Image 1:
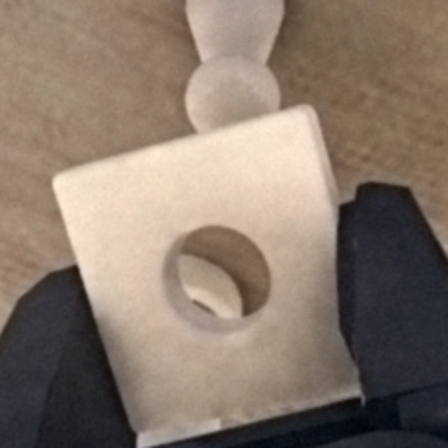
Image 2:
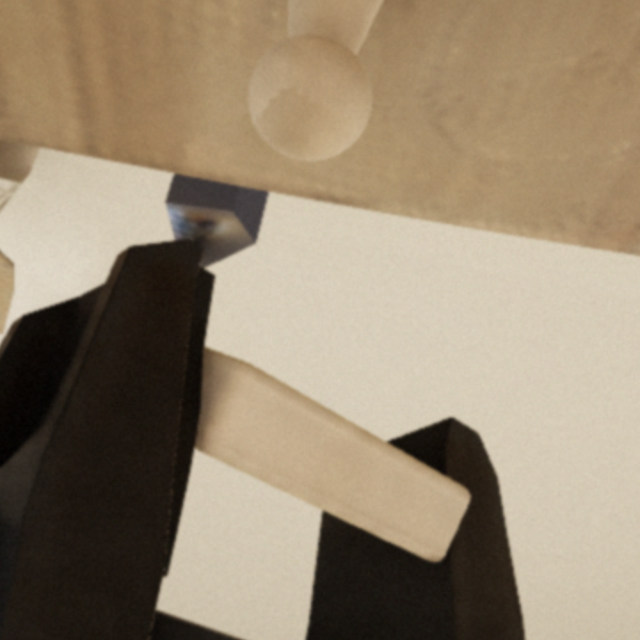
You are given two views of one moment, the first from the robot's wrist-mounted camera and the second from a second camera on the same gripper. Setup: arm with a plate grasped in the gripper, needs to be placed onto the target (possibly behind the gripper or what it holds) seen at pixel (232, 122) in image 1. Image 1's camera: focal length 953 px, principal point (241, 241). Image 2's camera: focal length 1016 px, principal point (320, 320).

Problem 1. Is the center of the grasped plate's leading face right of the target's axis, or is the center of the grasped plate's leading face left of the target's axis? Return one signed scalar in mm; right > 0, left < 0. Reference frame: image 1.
-0.2

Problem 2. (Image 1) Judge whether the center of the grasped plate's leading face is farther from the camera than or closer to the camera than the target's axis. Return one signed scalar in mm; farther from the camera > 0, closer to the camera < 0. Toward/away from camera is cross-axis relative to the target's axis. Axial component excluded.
3.4

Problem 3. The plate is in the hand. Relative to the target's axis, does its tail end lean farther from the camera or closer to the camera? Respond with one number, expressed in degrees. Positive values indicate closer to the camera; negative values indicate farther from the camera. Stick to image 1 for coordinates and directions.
24

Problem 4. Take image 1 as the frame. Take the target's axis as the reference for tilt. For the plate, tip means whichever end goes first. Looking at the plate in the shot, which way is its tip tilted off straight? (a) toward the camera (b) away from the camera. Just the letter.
b

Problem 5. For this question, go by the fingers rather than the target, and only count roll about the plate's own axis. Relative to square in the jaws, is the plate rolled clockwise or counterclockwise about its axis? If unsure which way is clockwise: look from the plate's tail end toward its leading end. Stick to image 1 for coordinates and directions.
Clockwise

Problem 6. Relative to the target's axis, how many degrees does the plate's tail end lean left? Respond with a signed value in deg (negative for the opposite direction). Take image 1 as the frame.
13
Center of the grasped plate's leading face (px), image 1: (227, 266)
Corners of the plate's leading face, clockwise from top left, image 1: (71, 168), (313, 98), (388, 367), (150, 417)
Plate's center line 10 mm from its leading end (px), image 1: (213, 280)
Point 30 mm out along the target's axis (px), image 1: (230, 203)
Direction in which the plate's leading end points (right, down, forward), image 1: [0.21, -0.20, 0.96]
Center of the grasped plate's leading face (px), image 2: (265, 390)
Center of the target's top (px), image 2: (299, 143)
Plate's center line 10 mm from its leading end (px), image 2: (231, 458)
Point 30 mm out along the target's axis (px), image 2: (262, 302)
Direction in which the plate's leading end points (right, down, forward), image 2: [0.44, -0.89, 0.15]
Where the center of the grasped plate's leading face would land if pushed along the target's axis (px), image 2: (320, 142)
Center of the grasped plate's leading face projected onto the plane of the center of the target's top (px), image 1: (230, 137)

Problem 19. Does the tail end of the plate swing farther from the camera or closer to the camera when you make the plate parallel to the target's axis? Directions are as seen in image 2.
Closer

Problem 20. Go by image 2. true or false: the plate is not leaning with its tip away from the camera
true

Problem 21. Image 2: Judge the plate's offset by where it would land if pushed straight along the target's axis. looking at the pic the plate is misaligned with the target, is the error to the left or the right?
to the right
